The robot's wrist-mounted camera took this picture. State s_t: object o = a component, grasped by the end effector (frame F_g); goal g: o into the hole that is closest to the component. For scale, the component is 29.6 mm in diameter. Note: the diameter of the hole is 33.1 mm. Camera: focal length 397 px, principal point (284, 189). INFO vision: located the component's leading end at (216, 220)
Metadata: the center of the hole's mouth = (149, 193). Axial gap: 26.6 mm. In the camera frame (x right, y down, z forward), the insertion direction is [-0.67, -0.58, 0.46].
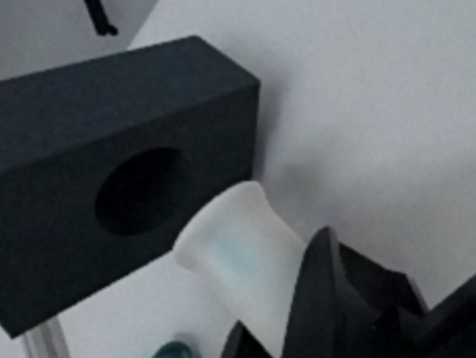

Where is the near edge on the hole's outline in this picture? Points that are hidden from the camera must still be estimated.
(120, 164)
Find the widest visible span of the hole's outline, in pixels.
113 px
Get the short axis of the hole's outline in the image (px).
73 px
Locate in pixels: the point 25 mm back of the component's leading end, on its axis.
(281, 290)
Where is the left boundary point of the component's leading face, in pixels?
(173, 259)
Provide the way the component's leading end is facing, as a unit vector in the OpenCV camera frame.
[-0.69, -0.68, 0.25]
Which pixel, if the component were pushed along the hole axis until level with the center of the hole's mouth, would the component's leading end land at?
(164, 165)
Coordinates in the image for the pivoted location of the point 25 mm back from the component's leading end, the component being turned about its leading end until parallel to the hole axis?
(279, 286)
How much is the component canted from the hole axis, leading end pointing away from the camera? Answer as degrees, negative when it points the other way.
-13
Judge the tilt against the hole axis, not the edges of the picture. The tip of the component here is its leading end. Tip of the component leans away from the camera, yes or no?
No
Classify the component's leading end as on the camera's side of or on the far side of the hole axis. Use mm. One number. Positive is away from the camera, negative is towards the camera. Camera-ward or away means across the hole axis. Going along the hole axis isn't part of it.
-5.8
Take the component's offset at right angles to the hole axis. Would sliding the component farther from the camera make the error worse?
No
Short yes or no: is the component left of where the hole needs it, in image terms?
No
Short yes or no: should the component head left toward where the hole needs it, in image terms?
Yes
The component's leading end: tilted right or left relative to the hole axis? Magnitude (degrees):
0°
